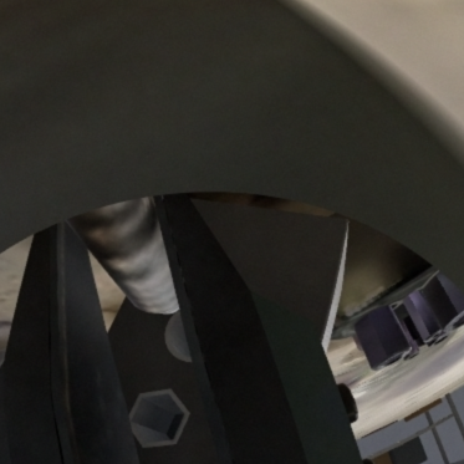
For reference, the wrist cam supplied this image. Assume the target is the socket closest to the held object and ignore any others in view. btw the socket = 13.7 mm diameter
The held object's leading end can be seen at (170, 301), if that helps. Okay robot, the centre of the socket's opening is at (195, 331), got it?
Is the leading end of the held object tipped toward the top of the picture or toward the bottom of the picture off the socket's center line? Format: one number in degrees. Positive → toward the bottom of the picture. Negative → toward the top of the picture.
0

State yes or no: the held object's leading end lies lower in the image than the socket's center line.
yes

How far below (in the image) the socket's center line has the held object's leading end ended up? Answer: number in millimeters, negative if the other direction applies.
2.6
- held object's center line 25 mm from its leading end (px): (123, 230)
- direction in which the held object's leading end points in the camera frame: [0.31, 0.66, 0.69]
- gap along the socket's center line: 24.2 mm
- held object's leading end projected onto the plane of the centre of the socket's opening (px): (199, 340)
